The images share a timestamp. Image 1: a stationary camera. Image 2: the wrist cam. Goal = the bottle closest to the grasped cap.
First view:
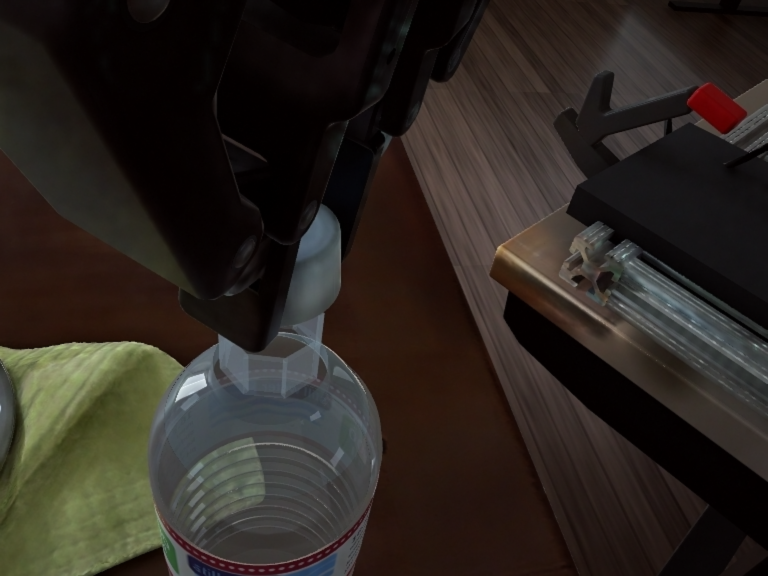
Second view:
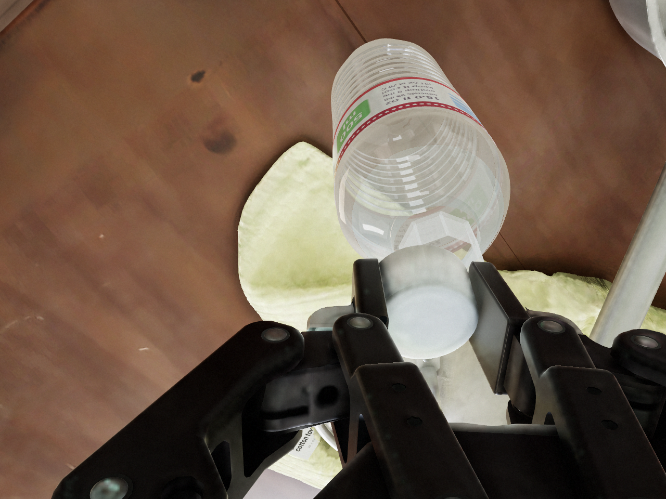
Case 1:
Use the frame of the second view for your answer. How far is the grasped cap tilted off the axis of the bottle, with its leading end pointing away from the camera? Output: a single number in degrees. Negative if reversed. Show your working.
If it were straight, the grasped cap would be seen about 35° from end-on
It's seen about 40° from end-on
Its rear end leans 40 - 35 = 5° farther from the camera, so its leading end points closer to the camera
Answer: -5
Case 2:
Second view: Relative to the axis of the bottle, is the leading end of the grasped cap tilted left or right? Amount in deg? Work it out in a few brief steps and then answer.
Leading end at (418, 285)
10 mm back along its center line: (422, 307)
If it were straight, that would be at (423, 305)
The difference has a component of 1.0 px left
At about 3.56 px/mm, that's 1.0 / 3.56 = 0.3 mm
Its rear end leans asin(0.3 / 10) = 2° that way, so its leading end points right
Answer: right, 2°
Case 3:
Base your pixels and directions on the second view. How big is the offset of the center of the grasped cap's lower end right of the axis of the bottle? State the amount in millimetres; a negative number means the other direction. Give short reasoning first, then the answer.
Leading end at (418, 285), bottle at (445, 267)
Gap along the axis ≈ 3.9 mm
Pushed straight on, it lands at (416, 278)
Its miss has a component of 30.8 px left
Scale that way ≈ 3.35 px/mm
Offset = 30.8 / 3.35 = 9.2 mm
Answer: -9.2
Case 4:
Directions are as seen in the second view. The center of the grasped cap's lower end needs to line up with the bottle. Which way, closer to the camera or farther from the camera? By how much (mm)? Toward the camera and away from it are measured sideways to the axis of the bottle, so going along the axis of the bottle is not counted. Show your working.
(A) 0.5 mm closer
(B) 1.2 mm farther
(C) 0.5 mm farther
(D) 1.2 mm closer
The second view: leading end at (418, 285), bottle at (445, 267)
The first view: leading end at (277, 282), bottle at (272, 322)
Let g be the gap along the axis, d the offset away from the second view's camera, and s the offset to the right in the second view
s ≈ -9.2 mm
In the second view it looks 2.8 mm out along the axis: 0.56 g + 0.83 d + 0.04 s = 2.8
In the first view it looks 0.7 mm across the axis (right is positive): -0.98 d - 0.2 s = 0.7
Solving: g = 3.9 mm, d = 1.2 mm
Answer: D
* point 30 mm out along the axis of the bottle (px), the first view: (276, 220)
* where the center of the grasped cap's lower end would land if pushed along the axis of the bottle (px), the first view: (276, 294)
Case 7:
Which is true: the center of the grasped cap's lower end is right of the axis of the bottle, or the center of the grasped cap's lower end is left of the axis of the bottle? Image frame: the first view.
right
